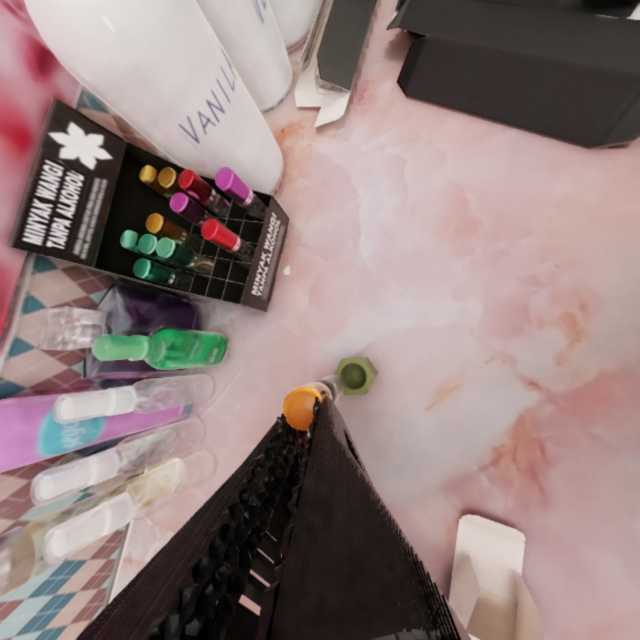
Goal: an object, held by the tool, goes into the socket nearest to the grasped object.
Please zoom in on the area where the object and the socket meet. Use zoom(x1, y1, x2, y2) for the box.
zoom(290, 330, 390, 430)
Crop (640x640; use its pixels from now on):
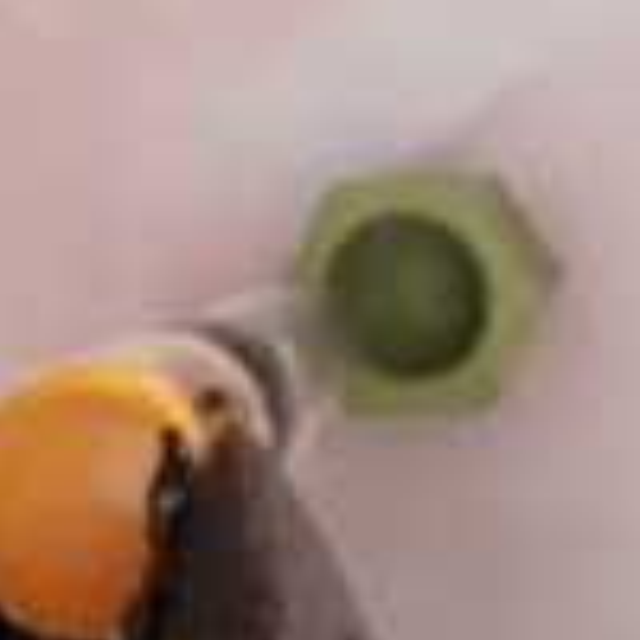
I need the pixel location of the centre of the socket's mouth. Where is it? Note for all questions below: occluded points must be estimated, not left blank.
(404, 296)
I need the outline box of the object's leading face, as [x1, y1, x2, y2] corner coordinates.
[210, 287, 349, 432]
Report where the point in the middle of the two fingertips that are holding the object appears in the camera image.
(144, 532)
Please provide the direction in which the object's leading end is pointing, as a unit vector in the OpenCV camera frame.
[0.20, 0.16, 0.97]
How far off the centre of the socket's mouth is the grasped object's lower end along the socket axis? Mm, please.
Hard to tell from nearly end-on: probably 13 to 34 mm. A look from the side would help.
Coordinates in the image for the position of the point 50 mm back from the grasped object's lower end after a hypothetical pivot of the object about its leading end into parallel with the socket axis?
(125, 427)
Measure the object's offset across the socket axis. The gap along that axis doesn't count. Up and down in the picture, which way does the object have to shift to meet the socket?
Up
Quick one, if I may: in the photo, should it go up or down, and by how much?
Up, 6.1 mm
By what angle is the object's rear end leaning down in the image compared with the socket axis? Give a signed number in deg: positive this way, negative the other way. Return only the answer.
-1
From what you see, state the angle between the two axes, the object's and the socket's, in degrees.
7 deg
